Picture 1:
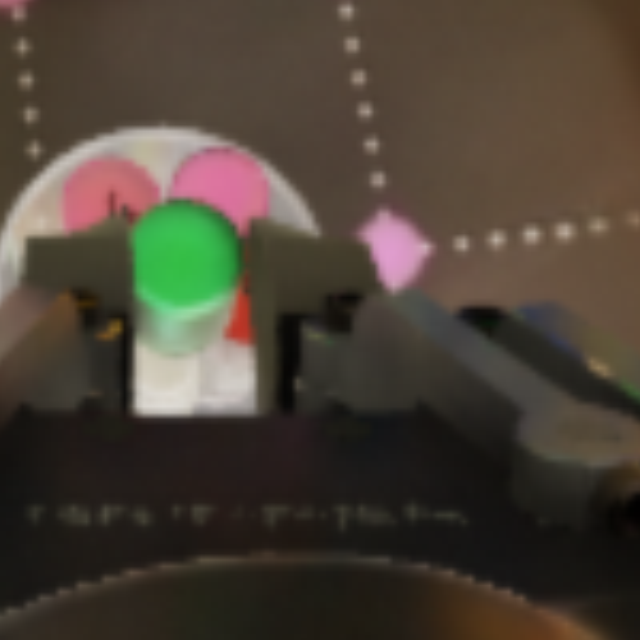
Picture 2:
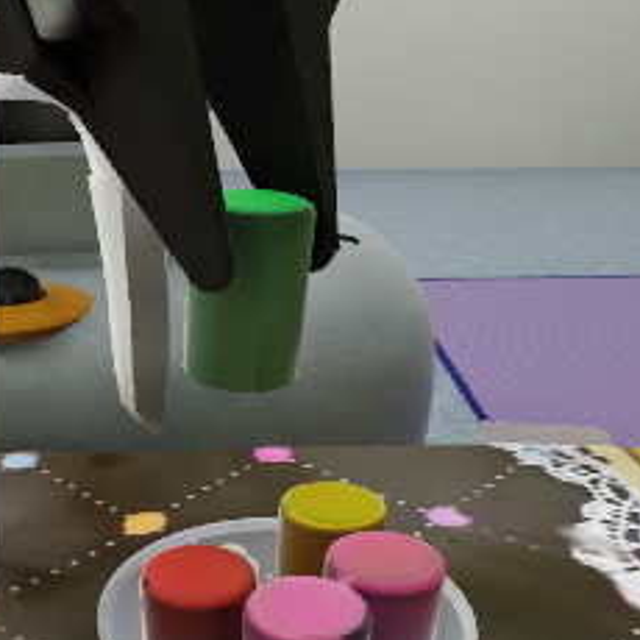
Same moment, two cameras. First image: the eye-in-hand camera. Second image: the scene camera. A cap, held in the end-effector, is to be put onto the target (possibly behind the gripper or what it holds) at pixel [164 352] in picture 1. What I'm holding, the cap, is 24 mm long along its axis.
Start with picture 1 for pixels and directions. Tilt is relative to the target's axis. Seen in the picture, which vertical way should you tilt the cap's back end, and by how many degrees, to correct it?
Down, 4°
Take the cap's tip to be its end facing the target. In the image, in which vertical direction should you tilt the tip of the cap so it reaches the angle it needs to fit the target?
Up
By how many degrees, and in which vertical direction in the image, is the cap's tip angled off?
4° down
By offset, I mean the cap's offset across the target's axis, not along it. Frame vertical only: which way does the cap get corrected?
Toward the bottom
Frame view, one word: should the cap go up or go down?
down
